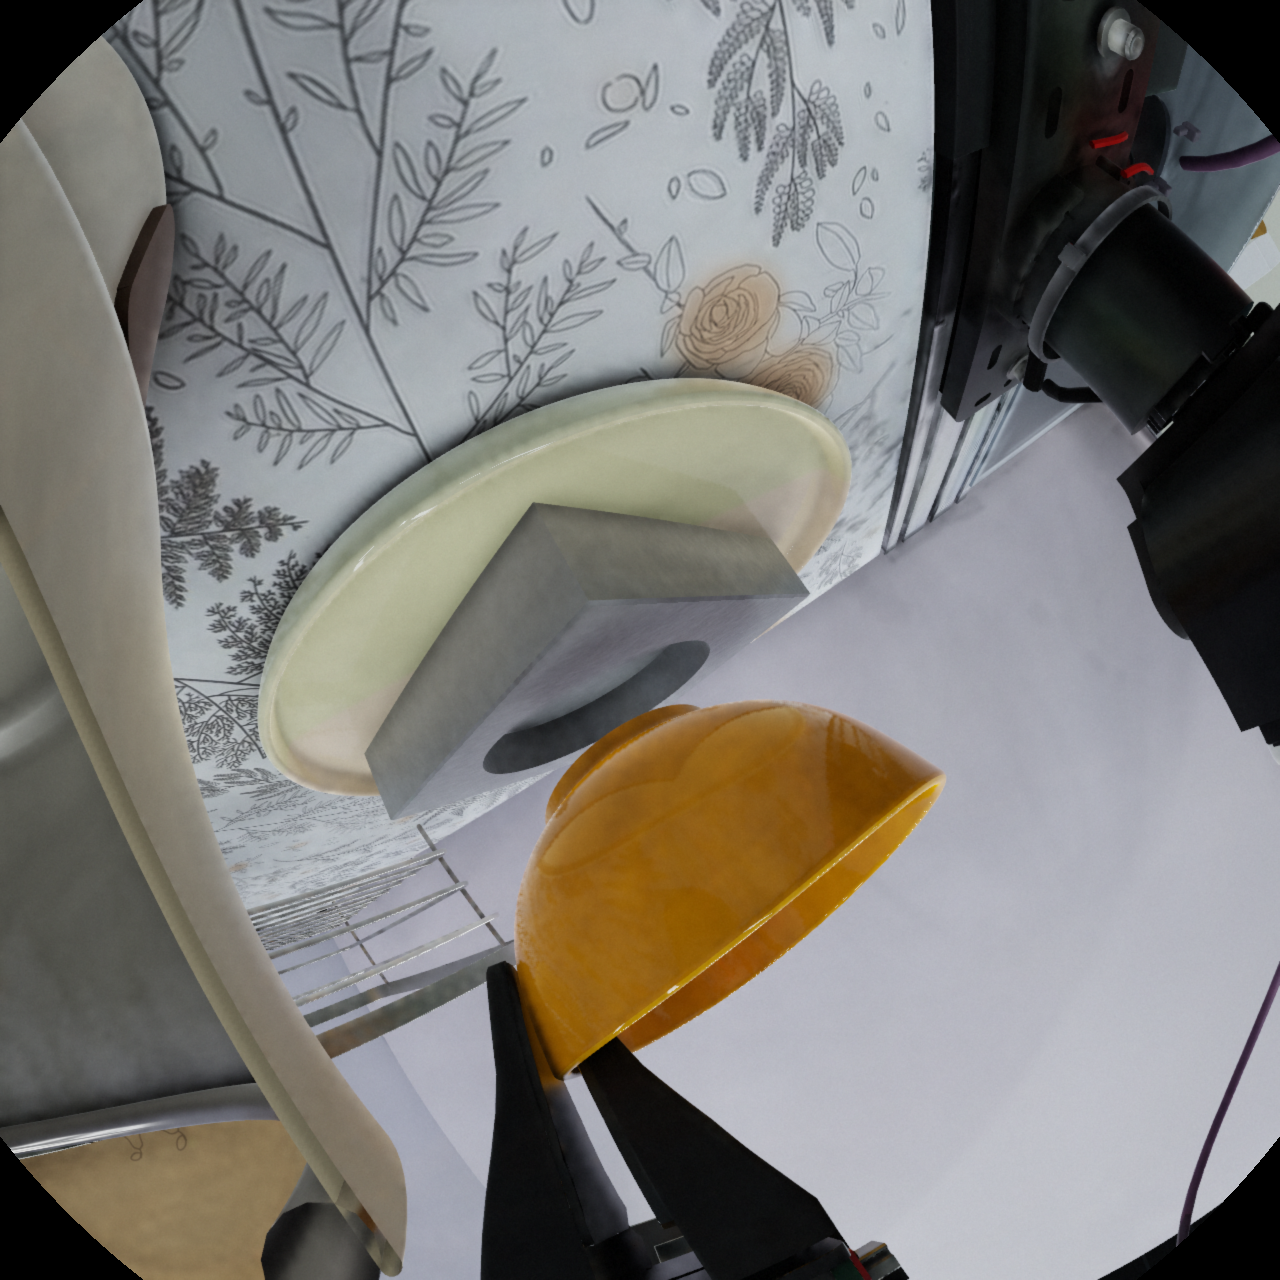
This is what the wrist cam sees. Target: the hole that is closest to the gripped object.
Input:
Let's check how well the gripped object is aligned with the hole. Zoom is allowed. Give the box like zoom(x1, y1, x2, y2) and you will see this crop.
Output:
zoom(300, 420, 980, 1100)
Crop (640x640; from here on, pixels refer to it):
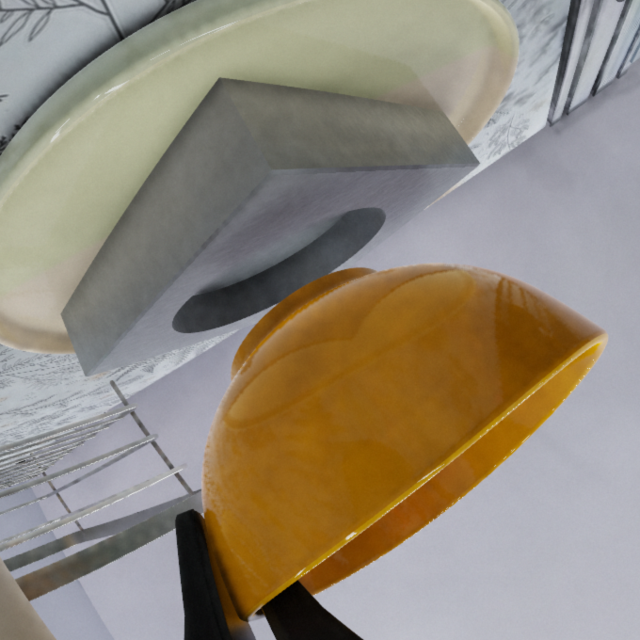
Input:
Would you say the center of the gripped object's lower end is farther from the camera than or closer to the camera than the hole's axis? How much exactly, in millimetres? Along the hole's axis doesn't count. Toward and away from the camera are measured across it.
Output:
Closer, 29.7 mm
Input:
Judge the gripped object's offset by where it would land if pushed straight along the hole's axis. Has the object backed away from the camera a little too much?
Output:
No
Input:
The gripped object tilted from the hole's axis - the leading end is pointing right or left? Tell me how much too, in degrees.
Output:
Left, 7 deg
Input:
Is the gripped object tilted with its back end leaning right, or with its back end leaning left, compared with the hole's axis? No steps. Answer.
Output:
Right
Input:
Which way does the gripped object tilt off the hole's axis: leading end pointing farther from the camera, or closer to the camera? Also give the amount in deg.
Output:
Farther, 21 deg
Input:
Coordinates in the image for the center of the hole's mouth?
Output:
(282, 276)
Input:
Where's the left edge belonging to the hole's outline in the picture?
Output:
(178, 332)
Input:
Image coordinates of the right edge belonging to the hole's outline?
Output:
(385, 219)
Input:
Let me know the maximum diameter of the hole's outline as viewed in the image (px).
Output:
241 px
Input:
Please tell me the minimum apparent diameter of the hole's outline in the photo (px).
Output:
56 px
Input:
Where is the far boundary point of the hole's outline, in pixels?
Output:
(292, 295)
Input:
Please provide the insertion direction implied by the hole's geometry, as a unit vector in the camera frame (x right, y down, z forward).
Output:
[-0.49, -0.82, 0.30]
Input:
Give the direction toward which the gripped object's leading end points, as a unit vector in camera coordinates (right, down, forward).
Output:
[-0.55, -0.58, 0.60]
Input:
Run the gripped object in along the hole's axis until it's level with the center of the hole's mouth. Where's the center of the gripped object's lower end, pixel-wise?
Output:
(269, 258)
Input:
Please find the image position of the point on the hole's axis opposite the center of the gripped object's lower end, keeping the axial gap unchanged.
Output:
(319, 342)
